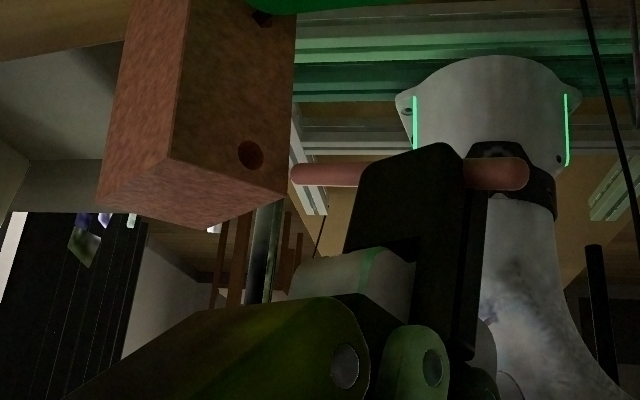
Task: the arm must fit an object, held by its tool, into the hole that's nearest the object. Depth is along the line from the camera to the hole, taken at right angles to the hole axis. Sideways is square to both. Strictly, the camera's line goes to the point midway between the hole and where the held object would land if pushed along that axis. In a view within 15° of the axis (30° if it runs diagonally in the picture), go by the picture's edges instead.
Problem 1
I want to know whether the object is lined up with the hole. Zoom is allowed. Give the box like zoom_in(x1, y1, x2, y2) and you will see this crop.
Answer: zoom_in(200, 80, 380, 260)
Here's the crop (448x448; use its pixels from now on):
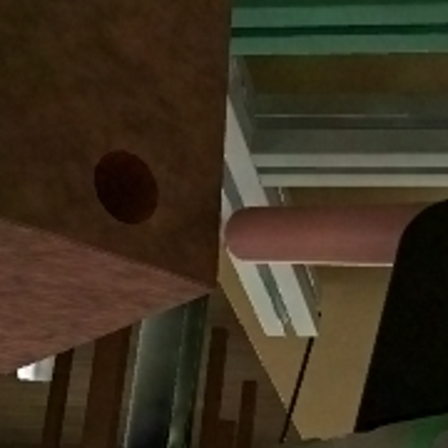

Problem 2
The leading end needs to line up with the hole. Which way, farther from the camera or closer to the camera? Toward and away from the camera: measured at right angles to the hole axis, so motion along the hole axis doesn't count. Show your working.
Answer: Leading end at [238, 234], hole at [126, 187]
Gap along the axis ≈ 6.8 mm
Pushed straight in, it lands at [199, 251]
Its miss has a component of 37.1 px farther from the camera
Scale that way ≈ 6.93 px/mm
Offset = 37.1 / 6.93 = 5.4 mm
=> closer

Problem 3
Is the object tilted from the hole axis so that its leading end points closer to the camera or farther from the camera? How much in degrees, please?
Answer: farther, 9 deg

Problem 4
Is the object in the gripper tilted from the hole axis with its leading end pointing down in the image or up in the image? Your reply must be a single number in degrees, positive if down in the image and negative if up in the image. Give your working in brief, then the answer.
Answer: Leading end at [238, 234]
20 mm back along its center line: [366, 234]
If it were straight, that would be at [369, 177]
The difference has a component of 49.1 px down in the image
At about 10.38 px/mm, that's 49.1 / 10.38 = 4.7 mm
Its tail end leans asin(4.7 / 20) = 14° that way, so its leading end points up in the image
=> -14
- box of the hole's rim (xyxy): [94, 150, 158, 224]
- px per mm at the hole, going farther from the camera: 7.1
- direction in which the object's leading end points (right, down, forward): [-0.64, -0.03, 0.76]
